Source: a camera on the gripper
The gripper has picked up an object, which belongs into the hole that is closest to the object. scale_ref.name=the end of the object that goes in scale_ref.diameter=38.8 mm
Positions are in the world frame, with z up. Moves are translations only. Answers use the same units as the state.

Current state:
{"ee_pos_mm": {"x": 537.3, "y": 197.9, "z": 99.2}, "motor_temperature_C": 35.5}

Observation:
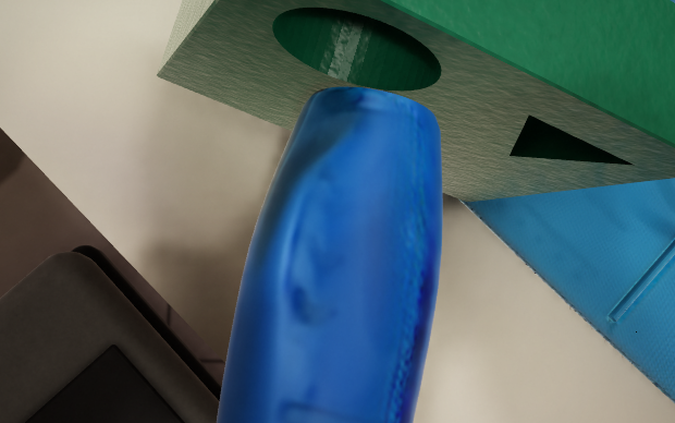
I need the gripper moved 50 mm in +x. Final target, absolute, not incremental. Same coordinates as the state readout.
{"x": 587.3, "y": 197.9, "z": 99.2}
